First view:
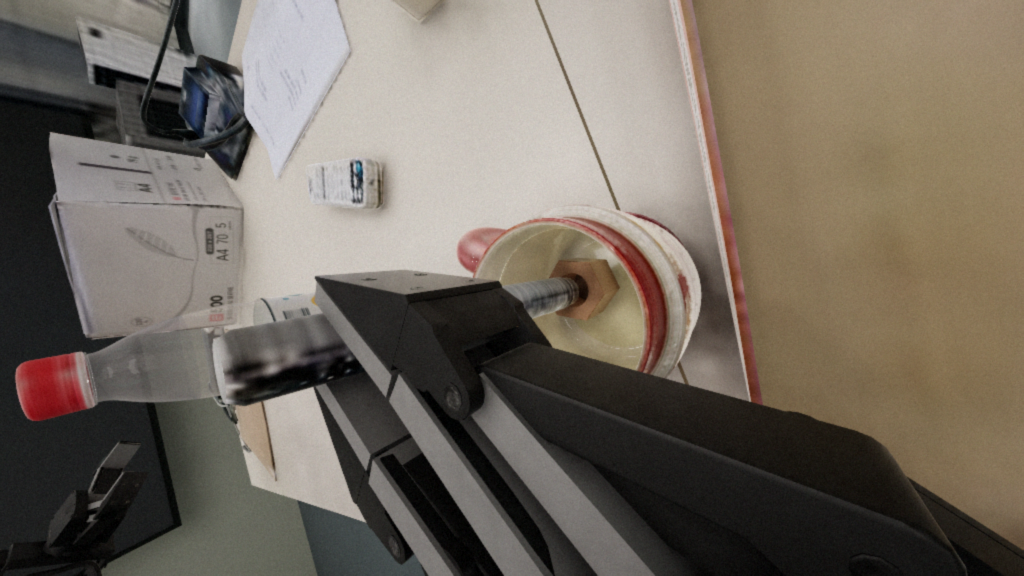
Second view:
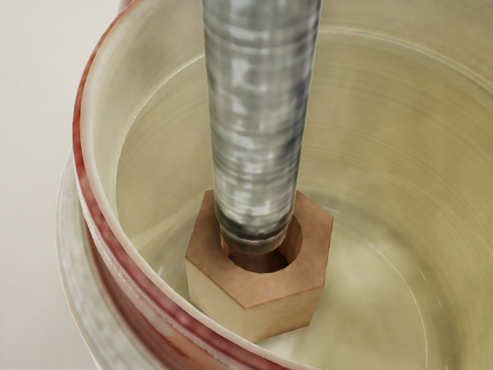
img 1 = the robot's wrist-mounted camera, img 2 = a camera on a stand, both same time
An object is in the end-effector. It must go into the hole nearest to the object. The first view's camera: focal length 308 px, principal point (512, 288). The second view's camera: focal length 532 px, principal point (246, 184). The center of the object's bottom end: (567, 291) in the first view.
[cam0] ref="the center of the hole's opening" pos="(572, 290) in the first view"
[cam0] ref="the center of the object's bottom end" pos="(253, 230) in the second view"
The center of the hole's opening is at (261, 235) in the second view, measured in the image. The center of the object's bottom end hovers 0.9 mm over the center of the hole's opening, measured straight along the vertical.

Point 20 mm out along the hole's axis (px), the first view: (554, 295)
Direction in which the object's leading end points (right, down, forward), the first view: [0.64, -0.11, 0.76]
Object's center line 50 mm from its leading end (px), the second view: (259, 65)
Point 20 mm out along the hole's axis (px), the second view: (267, 188)
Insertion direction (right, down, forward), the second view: [-0.04, 0.56, 0.83]
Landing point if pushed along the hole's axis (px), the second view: (253, 231)
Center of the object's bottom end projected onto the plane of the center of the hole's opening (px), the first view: (568, 290)

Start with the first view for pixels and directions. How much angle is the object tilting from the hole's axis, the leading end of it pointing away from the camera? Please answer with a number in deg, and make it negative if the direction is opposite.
-2

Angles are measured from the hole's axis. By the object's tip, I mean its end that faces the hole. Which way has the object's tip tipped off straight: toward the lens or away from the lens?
Toward the lens, by 2°.

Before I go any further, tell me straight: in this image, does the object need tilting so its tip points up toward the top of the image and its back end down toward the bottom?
Yes

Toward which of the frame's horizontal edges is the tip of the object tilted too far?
Toward the bottom edge

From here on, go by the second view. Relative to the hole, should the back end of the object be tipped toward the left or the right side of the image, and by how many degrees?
Toward the right side, 2 degrees
